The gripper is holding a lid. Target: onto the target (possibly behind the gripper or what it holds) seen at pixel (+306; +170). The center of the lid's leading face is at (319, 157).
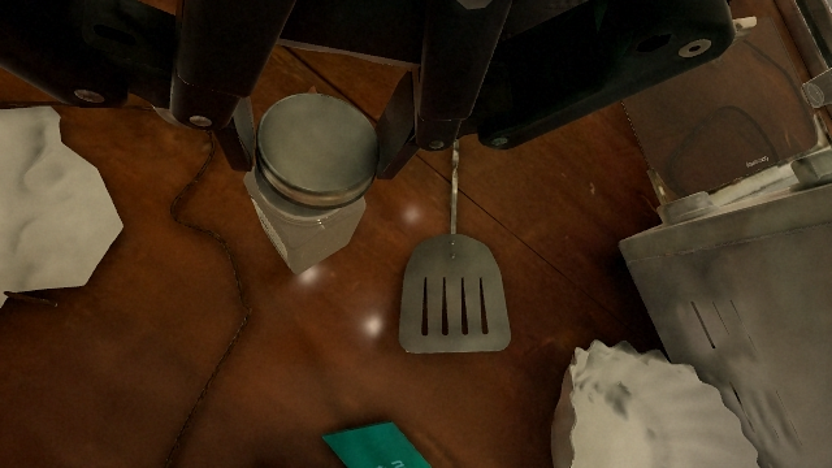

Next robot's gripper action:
Swing the lid's rear end 3° to the left and 7° nearer to the camera, pivoting on its lower end. Move the lid 4.5 mm to the left and 1.7 mm nearer to the camera. Then slide it straight on.
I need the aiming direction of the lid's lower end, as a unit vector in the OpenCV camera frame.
[-0.32, 0.37, 0.87]
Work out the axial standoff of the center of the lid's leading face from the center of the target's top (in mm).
8.2
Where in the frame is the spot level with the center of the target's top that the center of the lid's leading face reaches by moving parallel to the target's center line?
(318, 167)
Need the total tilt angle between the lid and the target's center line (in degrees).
8
